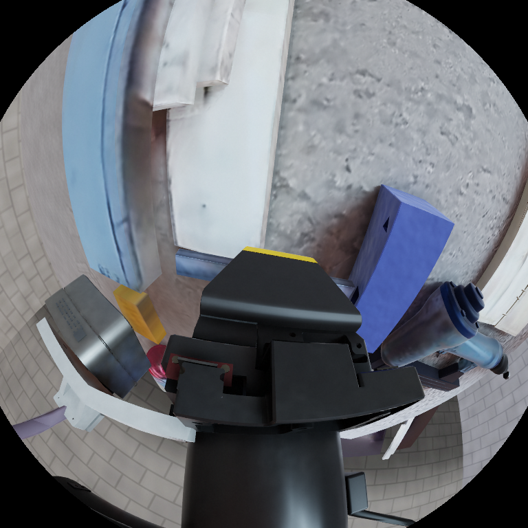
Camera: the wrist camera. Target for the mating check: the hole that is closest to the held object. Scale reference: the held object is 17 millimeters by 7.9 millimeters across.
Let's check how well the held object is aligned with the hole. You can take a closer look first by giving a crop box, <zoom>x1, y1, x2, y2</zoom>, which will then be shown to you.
<zoom>320, 260, 420, 360</zoom>
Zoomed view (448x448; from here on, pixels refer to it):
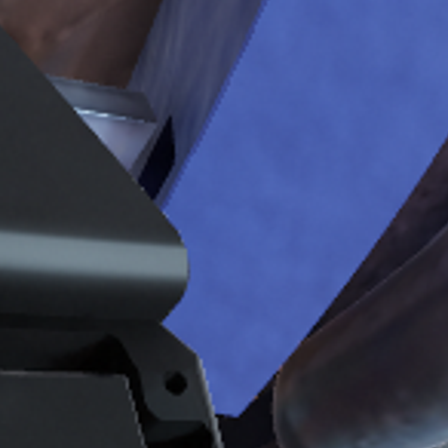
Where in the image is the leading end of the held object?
(130, 144)
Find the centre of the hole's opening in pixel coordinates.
(149, 182)
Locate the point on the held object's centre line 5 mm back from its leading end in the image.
(105, 140)
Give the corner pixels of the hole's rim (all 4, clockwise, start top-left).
(171, 111), (176, 159), (127, 251), (126, 201)
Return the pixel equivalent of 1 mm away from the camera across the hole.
1.7
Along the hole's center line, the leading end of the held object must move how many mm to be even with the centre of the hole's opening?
3.8 mm
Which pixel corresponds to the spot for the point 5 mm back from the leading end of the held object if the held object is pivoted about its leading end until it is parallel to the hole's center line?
(102, 137)
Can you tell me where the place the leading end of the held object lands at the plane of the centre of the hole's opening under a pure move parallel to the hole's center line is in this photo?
(151, 150)
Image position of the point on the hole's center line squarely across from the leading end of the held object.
(128, 177)
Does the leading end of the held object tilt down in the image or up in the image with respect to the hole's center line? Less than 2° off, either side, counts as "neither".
Up
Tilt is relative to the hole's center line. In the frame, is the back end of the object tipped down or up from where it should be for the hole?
down
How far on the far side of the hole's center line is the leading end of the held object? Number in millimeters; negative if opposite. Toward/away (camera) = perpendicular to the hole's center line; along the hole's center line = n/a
3.9
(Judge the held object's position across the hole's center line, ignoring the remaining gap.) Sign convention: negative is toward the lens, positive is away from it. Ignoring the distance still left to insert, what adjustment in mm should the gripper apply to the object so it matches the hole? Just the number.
-3.9
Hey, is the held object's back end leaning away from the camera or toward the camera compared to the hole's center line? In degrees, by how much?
Toward, 16.6°
